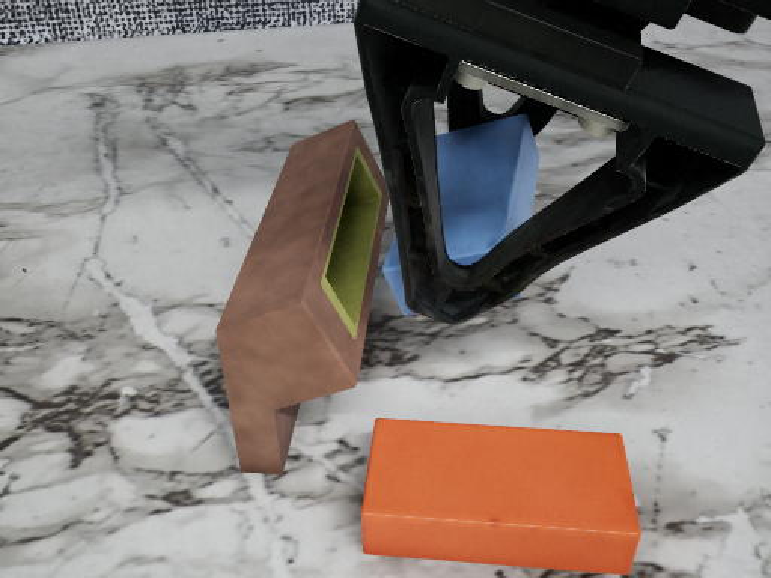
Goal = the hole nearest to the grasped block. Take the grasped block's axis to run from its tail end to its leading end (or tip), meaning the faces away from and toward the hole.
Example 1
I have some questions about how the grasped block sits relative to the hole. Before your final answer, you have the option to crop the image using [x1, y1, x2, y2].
[280, 110, 620, 450]
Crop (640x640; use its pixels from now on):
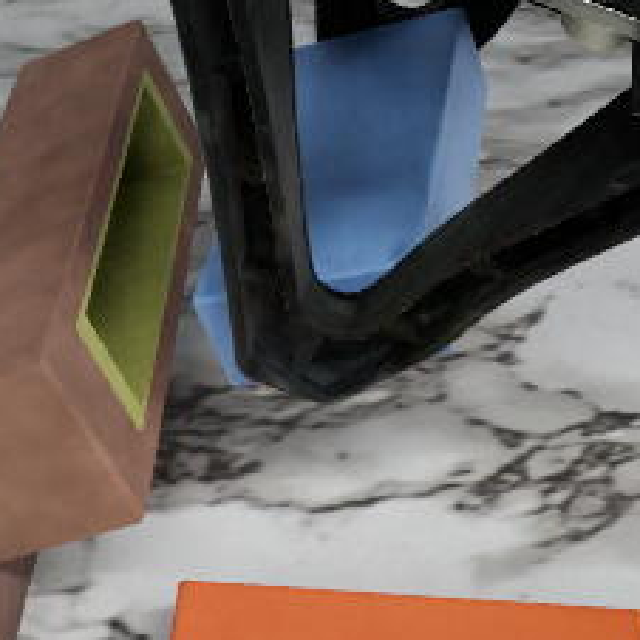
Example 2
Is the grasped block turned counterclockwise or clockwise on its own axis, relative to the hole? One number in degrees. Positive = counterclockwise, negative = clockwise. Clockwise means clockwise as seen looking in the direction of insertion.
1
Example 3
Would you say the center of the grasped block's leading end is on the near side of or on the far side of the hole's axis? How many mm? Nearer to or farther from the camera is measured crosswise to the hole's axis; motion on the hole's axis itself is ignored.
far side, 0.3 mm
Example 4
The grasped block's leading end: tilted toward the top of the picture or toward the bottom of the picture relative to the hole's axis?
up
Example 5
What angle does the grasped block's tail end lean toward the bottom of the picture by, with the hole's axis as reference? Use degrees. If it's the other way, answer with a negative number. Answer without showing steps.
7
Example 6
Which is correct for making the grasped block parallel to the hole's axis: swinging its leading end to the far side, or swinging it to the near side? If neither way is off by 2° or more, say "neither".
near side
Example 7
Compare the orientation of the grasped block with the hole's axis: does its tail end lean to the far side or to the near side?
near side
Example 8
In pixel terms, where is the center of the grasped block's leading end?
(257, 205)
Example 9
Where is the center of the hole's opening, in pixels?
(143, 229)
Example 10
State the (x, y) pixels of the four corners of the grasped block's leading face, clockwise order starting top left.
(278, 50), (310, 130), (231, 389), (188, 302)
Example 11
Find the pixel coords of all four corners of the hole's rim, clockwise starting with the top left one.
(144, 83), (187, 165), (141, 408), (84, 314)
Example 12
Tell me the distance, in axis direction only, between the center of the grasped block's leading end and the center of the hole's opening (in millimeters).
16.8 mm
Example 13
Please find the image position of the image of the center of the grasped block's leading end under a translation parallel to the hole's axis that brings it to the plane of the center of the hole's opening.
(148, 242)
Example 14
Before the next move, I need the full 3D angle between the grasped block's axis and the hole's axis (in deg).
9°
